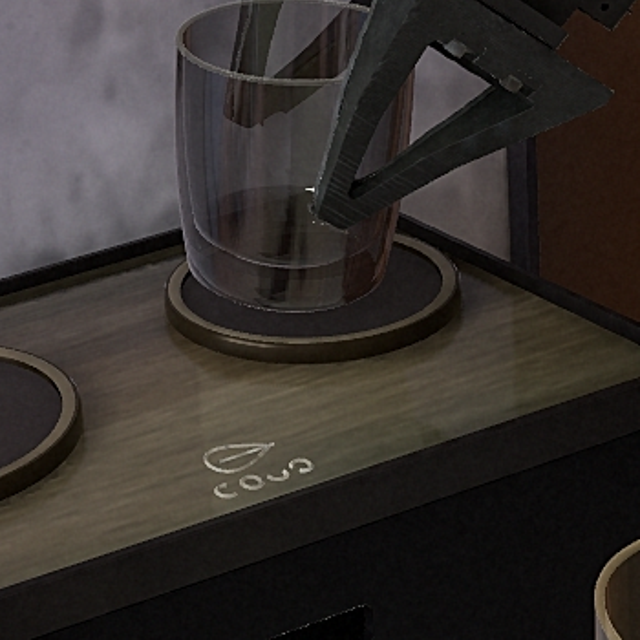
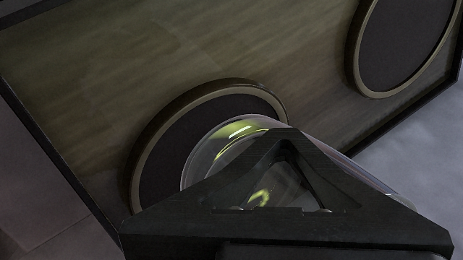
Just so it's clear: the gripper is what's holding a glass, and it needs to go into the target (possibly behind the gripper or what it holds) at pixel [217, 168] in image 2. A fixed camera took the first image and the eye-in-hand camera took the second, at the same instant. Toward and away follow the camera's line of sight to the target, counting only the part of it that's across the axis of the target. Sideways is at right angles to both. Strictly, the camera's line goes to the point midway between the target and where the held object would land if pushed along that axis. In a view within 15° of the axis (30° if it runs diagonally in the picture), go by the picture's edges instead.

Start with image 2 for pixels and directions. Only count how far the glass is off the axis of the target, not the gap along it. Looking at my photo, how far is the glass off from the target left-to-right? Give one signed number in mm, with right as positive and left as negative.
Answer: +6 mm
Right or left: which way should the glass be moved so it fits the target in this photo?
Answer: left
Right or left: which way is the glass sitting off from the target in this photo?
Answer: right
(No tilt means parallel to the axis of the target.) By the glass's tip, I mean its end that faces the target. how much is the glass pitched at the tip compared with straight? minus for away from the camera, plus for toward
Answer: -8°
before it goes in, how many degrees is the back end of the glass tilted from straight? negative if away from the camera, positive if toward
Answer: +8°
